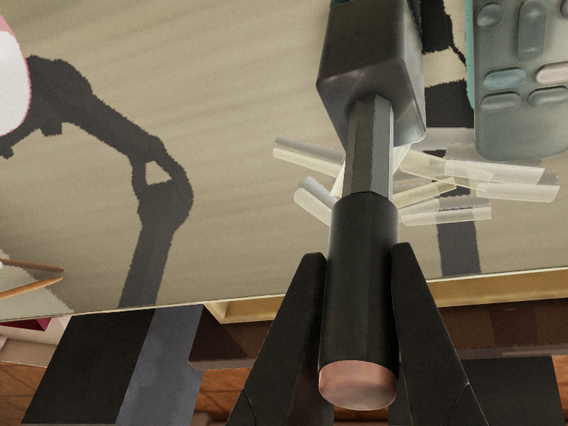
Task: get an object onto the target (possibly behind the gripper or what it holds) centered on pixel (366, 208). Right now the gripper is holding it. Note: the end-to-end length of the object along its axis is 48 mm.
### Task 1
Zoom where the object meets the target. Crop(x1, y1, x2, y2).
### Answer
crop(240, 150, 500, 410)
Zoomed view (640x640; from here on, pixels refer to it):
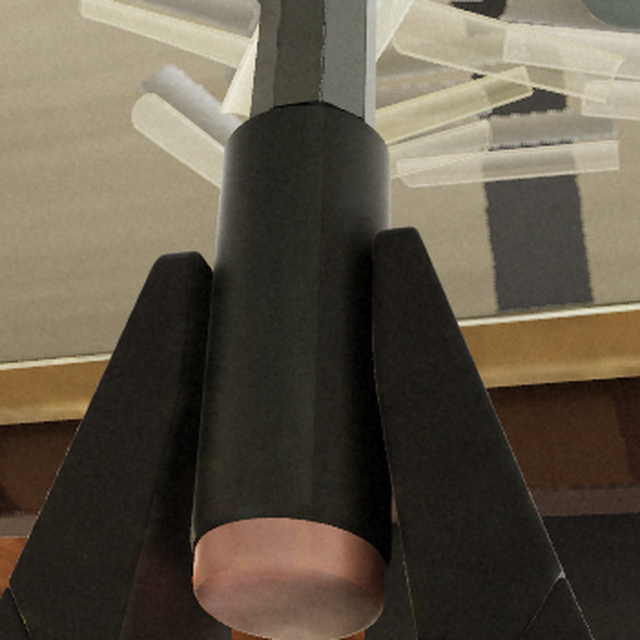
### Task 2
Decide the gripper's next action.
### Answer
Move the object 2.2 mm closer to the camera. Then guide it straight on.
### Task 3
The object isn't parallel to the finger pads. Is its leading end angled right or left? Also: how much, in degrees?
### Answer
0°
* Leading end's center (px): (305, 162)
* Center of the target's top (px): (310, 143)
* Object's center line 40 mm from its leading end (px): (290, 524)
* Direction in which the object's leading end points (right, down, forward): [0.13, -0.75, 0.65]
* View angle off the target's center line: 47°
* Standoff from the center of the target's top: 0.6 mm
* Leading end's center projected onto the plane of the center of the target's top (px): (306, 158)
